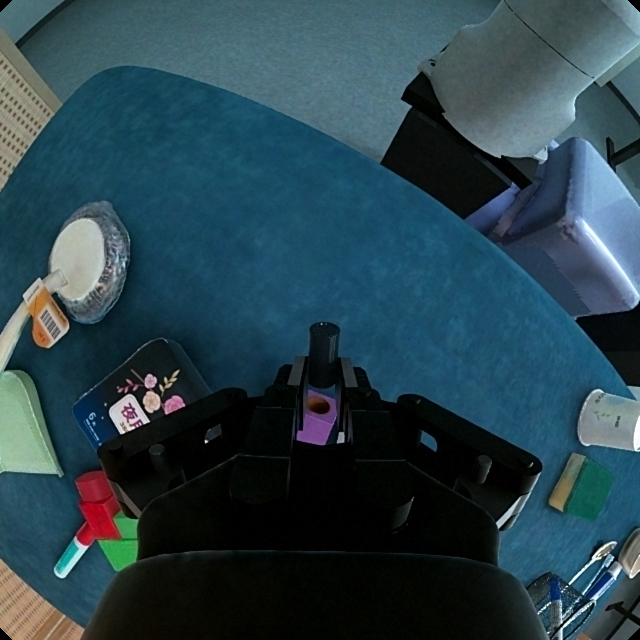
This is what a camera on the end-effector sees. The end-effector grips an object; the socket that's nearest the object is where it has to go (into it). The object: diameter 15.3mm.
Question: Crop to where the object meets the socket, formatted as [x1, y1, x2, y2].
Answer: [210, 310, 390, 490]
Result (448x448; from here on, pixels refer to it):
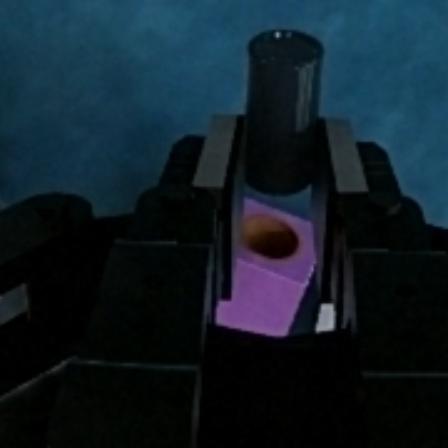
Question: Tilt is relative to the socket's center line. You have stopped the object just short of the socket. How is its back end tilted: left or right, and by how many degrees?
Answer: Left, 11°
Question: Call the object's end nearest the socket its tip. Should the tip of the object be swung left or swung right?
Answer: It should be swung left.
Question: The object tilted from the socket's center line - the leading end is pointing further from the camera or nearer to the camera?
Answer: further
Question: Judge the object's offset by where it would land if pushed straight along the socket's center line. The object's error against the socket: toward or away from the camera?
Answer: Toward
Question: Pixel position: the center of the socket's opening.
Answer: (269, 237)
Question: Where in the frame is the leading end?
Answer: (277, 174)
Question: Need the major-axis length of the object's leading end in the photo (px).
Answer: 71 px
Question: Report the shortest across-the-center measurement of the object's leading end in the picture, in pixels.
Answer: 44 px
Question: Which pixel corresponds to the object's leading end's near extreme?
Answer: (270, 196)
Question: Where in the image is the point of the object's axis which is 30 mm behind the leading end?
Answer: (285, 52)
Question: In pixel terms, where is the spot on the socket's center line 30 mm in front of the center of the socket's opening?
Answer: (299, 148)
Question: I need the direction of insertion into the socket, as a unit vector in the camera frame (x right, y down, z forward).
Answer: [-0.25, 0.87, 0.42]
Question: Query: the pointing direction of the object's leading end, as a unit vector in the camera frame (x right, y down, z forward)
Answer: [-0.05, 0.89, 0.45]
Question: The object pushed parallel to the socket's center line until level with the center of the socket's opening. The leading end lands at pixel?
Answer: (240, 287)
